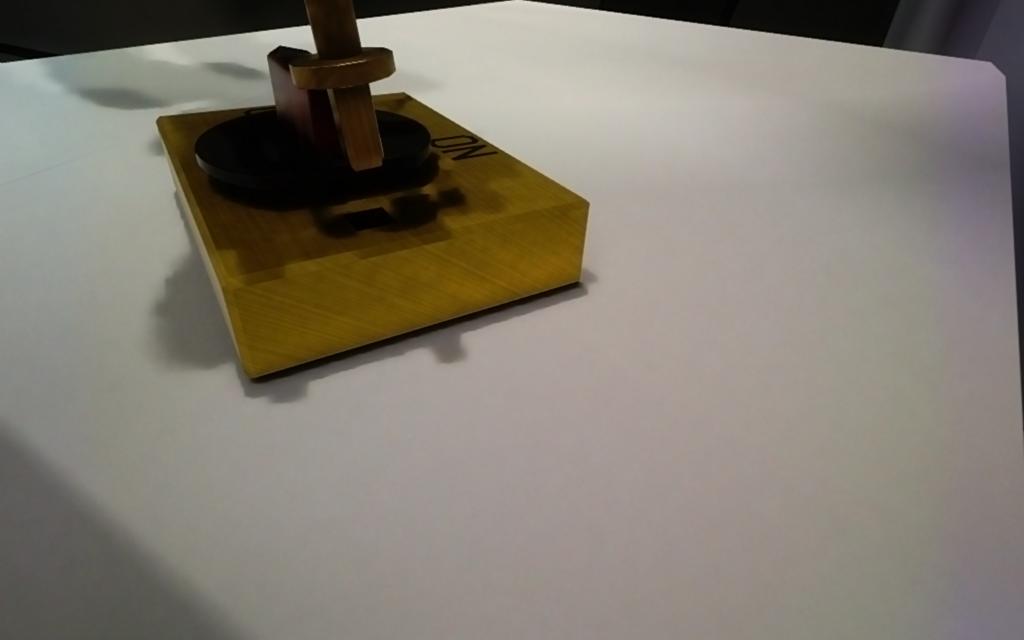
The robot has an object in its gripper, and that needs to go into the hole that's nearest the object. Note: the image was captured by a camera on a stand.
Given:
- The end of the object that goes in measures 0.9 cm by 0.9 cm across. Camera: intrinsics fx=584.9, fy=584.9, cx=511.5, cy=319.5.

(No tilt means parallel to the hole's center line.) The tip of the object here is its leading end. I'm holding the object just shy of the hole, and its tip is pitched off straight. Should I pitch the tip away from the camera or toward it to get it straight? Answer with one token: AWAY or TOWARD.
AWAY

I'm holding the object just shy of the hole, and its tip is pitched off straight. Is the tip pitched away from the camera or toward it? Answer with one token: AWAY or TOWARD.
TOWARD

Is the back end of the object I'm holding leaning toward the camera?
No.

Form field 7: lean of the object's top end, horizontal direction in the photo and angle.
Left, 7°

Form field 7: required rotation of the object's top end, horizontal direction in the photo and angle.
Right, 7°

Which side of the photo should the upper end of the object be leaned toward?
The right.
